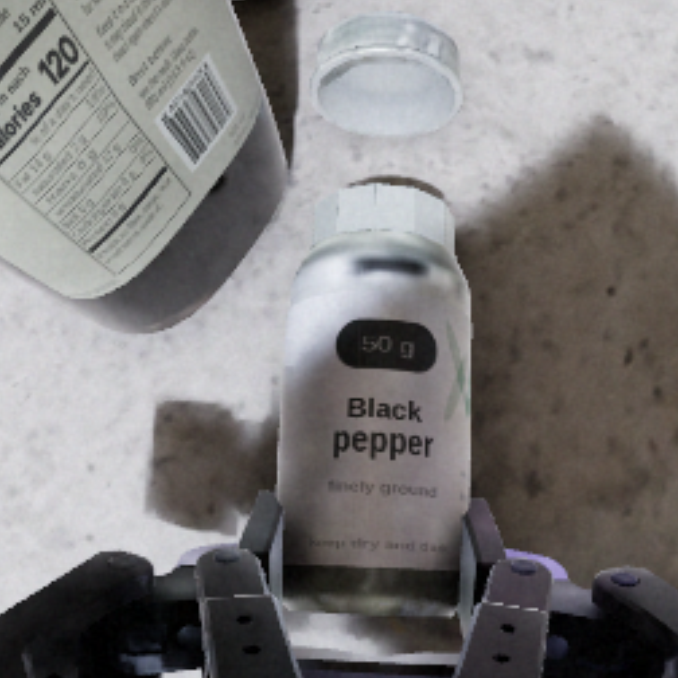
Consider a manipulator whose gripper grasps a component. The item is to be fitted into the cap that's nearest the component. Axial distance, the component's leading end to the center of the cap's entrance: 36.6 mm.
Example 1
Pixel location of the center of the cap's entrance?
(386, 96)

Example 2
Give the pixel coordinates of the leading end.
(382, 219)

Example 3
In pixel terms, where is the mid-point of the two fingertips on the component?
(373, 530)

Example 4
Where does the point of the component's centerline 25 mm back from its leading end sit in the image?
(380, 308)

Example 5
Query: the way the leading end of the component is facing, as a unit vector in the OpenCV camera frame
[0.05, -0.96, 0.26]

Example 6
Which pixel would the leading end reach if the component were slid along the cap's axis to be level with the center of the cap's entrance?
(386, 105)

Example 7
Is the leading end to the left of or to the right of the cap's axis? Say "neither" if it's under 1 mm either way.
neither

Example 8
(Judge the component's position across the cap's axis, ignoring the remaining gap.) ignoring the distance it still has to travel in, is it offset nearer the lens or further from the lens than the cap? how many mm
further from the lens, 4.5 mm
